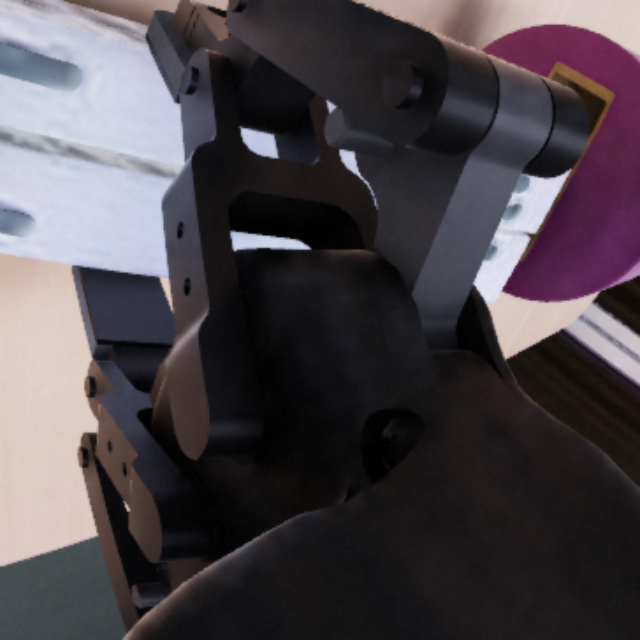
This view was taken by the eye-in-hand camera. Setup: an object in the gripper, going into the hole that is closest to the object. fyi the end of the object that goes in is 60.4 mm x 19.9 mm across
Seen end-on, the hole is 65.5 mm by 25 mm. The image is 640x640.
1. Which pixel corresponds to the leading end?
(517, 224)

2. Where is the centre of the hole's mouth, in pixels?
(540, 162)

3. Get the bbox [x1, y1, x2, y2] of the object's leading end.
[465, 141, 574, 305]

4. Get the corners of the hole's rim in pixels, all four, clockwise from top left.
(555, 71), (608, 102), (525, 252), (477, 217)

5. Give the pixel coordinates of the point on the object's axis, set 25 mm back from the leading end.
(469, 216)

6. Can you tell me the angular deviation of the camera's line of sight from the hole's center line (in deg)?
26

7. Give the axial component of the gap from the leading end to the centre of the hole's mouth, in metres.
0.0110

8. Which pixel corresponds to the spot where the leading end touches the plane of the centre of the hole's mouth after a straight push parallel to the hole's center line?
(530, 223)

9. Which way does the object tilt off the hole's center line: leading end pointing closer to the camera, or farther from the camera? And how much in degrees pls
13° closer

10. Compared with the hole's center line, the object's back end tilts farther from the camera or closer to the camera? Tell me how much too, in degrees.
13° farther

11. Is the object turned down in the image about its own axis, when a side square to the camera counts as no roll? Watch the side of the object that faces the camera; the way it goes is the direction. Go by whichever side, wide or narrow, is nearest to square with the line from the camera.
yes

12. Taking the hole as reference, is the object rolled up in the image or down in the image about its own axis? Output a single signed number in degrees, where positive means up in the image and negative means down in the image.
-1

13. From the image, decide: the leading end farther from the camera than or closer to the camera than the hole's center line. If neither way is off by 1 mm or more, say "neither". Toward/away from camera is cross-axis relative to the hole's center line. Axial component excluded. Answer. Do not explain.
farther

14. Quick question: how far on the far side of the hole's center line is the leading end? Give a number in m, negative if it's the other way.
+0.0046
